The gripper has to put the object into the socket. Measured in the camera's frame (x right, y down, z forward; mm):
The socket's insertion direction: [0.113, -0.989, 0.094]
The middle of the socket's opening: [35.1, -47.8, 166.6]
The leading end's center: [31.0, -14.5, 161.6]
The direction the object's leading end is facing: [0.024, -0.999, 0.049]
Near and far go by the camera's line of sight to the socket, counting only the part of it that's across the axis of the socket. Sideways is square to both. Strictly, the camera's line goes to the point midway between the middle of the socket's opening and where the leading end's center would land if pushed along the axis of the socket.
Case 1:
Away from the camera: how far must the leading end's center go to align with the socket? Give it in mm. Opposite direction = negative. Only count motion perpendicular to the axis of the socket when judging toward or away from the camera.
+1.8

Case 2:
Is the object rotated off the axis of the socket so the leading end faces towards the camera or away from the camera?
towards

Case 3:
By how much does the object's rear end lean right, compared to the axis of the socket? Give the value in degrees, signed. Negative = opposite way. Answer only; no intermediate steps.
+5

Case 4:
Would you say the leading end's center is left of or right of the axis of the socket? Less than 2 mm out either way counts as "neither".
neither
